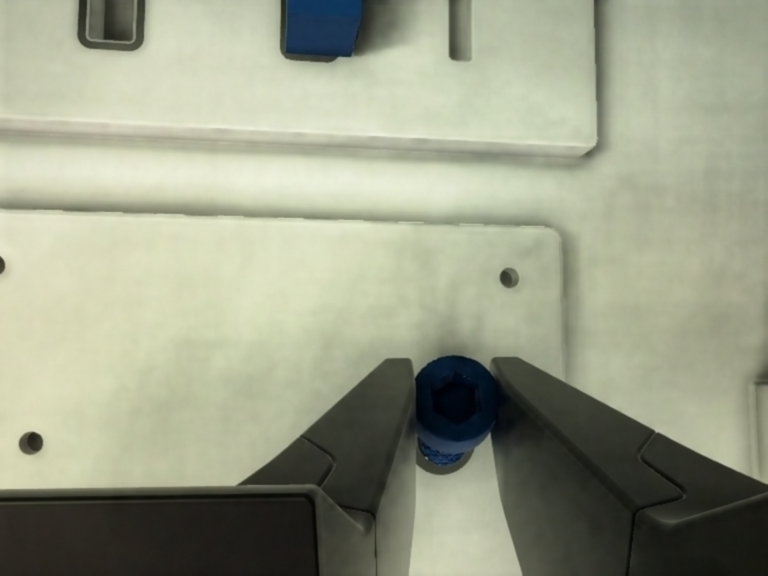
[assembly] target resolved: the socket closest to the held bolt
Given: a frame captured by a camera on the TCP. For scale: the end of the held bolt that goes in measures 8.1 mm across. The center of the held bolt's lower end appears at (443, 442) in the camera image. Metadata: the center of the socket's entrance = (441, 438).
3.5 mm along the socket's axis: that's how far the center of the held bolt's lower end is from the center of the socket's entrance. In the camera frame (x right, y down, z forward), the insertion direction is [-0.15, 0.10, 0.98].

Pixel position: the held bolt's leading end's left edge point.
(419, 443)
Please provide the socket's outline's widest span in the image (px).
50
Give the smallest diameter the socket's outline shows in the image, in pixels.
48
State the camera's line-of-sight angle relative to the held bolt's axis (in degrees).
13
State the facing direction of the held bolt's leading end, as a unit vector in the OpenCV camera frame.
[0.01, 0.41, 0.91]
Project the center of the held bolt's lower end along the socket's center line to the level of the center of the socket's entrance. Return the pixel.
(438, 440)
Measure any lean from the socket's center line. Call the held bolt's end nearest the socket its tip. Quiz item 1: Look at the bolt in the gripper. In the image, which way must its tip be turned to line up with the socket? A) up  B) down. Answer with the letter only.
A
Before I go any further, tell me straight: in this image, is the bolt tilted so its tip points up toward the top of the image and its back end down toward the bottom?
No
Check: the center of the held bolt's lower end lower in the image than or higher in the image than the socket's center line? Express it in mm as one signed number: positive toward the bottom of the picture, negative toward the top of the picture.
+0.2
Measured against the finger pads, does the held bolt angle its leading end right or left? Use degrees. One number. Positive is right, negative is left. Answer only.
0
